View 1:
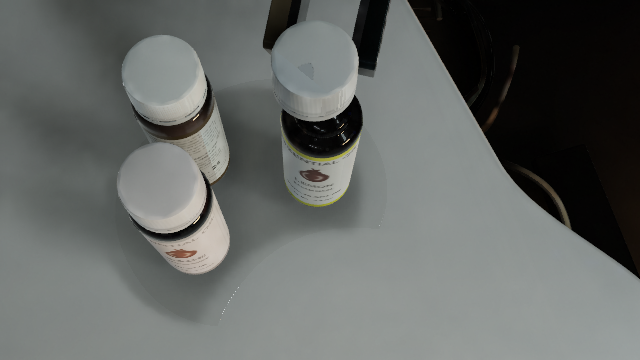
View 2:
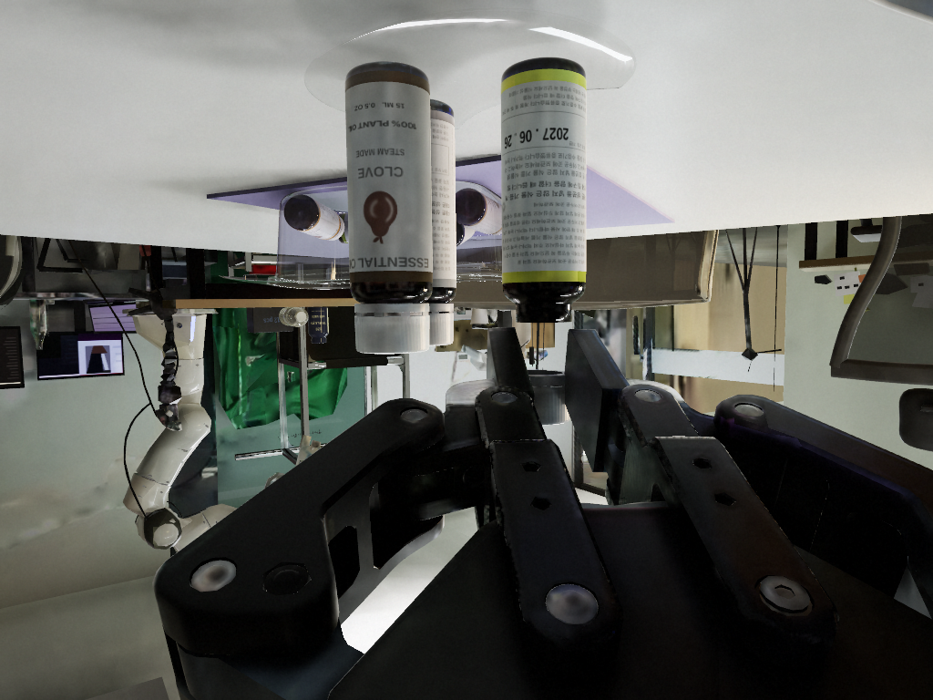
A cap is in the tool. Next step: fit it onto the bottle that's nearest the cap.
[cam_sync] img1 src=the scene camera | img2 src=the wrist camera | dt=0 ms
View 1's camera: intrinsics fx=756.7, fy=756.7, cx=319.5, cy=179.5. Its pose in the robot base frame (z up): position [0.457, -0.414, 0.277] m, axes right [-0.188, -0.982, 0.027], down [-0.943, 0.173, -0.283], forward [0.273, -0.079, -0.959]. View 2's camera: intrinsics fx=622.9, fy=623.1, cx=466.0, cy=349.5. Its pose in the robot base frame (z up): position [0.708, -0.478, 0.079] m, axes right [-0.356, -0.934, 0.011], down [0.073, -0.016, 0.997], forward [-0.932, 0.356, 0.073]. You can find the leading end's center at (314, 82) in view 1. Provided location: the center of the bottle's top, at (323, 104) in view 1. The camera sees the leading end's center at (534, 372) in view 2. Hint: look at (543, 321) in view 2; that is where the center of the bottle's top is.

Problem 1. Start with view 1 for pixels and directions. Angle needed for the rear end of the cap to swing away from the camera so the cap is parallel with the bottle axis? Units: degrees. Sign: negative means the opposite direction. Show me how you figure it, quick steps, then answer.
Leading end at (314, 82)
10 mm back along its center line: (314, 65)
If it were straight, that would be at (314, 66)
The difference has a component of 1.0 px away from the camera
At about 3.78 px/mm, that's 1.0 / 3.78 = 0.3 mm
Its rear end leans asin(0.3 / 10) = 2° that way, so its leading end points toward the camera
Final answer: -2
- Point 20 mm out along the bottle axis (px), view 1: (325, 74)
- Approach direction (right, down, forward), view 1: [-0.03, 0.28, 0.96]
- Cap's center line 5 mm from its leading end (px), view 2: (534, 389)
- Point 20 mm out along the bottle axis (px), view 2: (543, 391)
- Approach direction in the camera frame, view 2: [-0.01, -1.00, -0.07]
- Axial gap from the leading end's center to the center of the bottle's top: 14.6 mm
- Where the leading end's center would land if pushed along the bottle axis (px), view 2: (534, 321)
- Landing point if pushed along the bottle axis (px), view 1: (313, 104)

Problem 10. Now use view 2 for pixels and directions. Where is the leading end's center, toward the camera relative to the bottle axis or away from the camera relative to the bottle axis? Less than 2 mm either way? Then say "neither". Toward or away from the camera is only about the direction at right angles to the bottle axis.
neither
